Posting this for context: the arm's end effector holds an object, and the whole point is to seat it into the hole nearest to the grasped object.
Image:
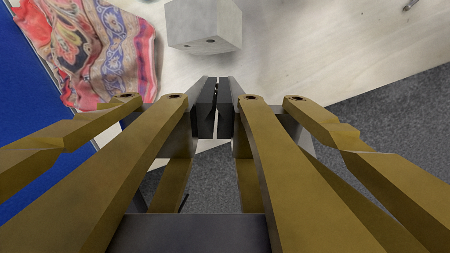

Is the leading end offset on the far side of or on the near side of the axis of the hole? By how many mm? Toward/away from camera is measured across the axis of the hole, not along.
Can't tell exactly from this view: somewhere between 7.0 mm to the near side and 4.0 mm to the far side. A closer look or another angle would help.
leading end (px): (217, 83)
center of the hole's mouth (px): (210, 41)
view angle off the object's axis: 84°
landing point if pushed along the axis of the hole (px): (216, 40)
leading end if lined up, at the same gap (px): (211, 83)
